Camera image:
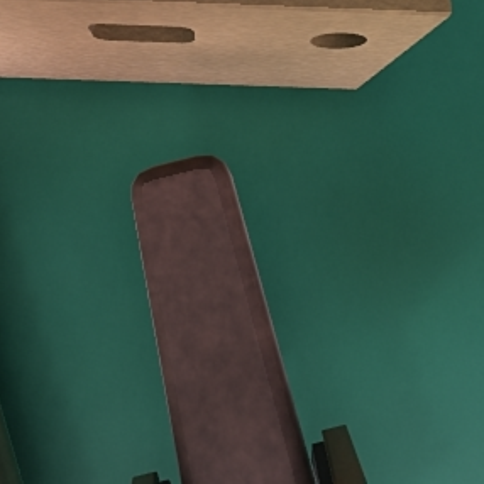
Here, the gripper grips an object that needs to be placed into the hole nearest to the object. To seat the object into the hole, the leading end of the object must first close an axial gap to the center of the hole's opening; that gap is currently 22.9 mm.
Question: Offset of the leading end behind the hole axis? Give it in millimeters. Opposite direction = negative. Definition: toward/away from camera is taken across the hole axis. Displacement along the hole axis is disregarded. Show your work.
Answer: Leading end at (176, 161), hole at (142, 33)
Gap along the axis ≈ 22.9 mm
Pushed straight in, it lands at (182, 42)
Its miss has a component of 6.2 px away from the viewer
Scale that way ≈ 1.47 px/mm
Offset = 6.2 / 1.47 = 4.2 mm
Answer: 4.2
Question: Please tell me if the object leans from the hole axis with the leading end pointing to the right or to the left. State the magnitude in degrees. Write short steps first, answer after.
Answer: Leading end at (176, 161)
50 mm back along its center line: (242, 460)
If it were straight, that would be at (160, 474)
The difference has a component of 80.7 px to the right
At about 6.1 px/mm, that's 80.7 / 6.1 = 13.2 mm
Its rear end leans asin(13.2 / 50) = 15° that way, so its leading end points to the left
Answer: Left, 15°
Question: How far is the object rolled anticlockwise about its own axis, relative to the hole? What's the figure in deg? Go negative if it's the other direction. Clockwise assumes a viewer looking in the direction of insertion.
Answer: 7
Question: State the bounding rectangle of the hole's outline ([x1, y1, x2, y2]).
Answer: [88, 23, 194, 43]
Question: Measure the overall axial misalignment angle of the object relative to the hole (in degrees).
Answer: 15°
